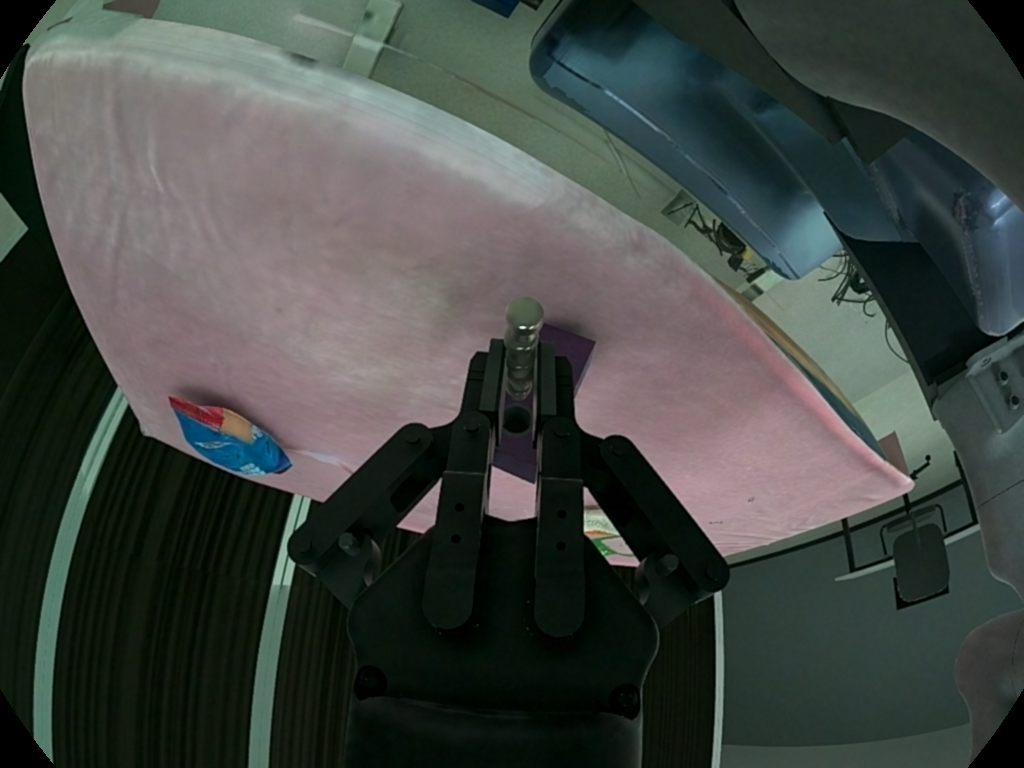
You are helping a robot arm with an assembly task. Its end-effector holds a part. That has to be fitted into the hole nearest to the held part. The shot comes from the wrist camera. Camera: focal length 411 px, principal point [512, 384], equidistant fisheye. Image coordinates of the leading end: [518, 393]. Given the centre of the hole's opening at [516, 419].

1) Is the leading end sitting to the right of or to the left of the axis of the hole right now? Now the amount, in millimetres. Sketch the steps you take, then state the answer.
Leading end at [518, 393], hole at [516, 419]
Gap along the axis ≈ 35.2 mm
Pushed straight in, it lands at [517, 427]
Its miss has a component of 1.2 px right
Scale that way ≈ 1.77 px/mm
Offset = 1.2 / 1.77 = 0.7 mm
Answer: 0.7 mm right
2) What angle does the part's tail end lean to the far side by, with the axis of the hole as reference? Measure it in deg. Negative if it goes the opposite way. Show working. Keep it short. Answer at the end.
If it were straight, the part would be seen about 33° from end-on
It's seen about 17° from end-on
Its tail end leans 33 - 17 = 16° to the near side, so its leading end points to the far side
Answer: -16
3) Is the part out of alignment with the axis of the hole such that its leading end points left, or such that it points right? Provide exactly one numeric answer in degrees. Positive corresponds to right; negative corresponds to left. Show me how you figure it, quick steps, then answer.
Leading end at [518, 393]
50 mm back along its center line: [519, 354]
If it were straight, that would be at [521, 324]
The difference has a component of 0.7 px left
At about 2.62 px/mm, that's 0.7 / 2.62 = 0.3 mm
Its tail end leans asin(0.3 / 50) = 0° that way
Answer: 0
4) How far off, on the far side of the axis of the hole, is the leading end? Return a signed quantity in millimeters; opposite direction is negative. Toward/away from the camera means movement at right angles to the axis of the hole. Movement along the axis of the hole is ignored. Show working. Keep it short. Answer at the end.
Leading end at [518, 393], hole at [516, 419]
Gap along the axis ≈ 35.2 mm
Pushed straight in, it lands at [517, 427]
Its miss has a component of 7.6 px to the near side
Scale that way ≈ 1.55 px/mm
Offset = 7.6 / 1.55 = 4.9 mm
Answer: -4.9
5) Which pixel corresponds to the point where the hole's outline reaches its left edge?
[500, 418]
